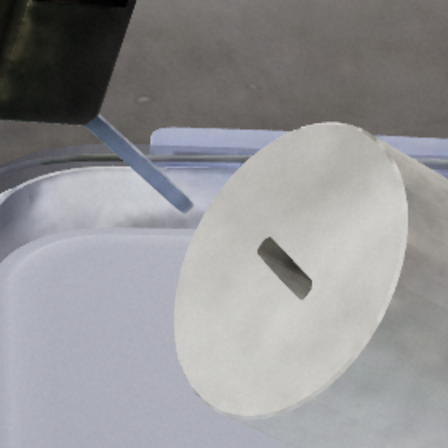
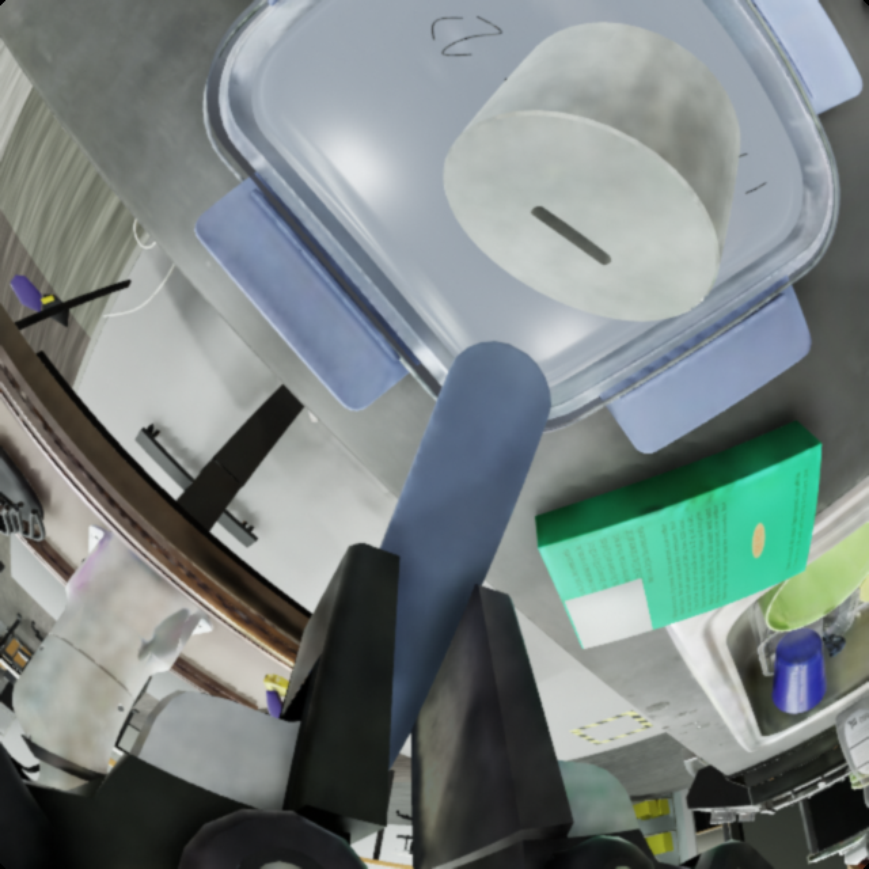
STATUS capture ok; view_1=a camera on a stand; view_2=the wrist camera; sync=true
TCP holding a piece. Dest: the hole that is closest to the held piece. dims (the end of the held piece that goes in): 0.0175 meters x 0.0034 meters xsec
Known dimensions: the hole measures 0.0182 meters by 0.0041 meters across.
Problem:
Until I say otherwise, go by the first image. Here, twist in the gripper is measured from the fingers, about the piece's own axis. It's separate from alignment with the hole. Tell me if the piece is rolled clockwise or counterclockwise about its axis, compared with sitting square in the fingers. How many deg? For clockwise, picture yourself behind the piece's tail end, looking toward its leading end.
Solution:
Counterclockwise, 1.1°
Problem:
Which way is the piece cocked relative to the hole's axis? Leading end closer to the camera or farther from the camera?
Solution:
Farther
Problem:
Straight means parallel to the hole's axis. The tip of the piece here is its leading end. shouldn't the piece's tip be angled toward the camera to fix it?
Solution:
yes
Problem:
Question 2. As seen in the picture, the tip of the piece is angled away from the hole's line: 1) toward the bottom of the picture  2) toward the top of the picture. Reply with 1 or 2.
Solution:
1
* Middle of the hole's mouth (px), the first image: (284, 267)
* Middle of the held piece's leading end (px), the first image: (180, 199)
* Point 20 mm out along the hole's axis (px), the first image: (206, 226)
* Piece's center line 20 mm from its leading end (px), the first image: (112, 142)
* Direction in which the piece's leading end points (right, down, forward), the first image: [0.53, 0.45, 0.72]
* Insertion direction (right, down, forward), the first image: [0.67, 0.34, 0.66]
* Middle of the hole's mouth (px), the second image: (572, 235)
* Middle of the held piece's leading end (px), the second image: (515, 349)
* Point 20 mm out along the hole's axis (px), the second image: (532, 317)
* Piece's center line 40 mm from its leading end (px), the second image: (422, 589)
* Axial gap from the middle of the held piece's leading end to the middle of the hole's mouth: 28 mm
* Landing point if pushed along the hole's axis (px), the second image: (575, 229)
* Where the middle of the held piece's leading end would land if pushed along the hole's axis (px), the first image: (289, 257)
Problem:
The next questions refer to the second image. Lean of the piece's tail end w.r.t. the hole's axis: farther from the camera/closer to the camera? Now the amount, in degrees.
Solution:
Closer, 8.7°
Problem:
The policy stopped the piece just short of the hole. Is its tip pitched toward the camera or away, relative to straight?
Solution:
Its tip is pitched away from the camera.
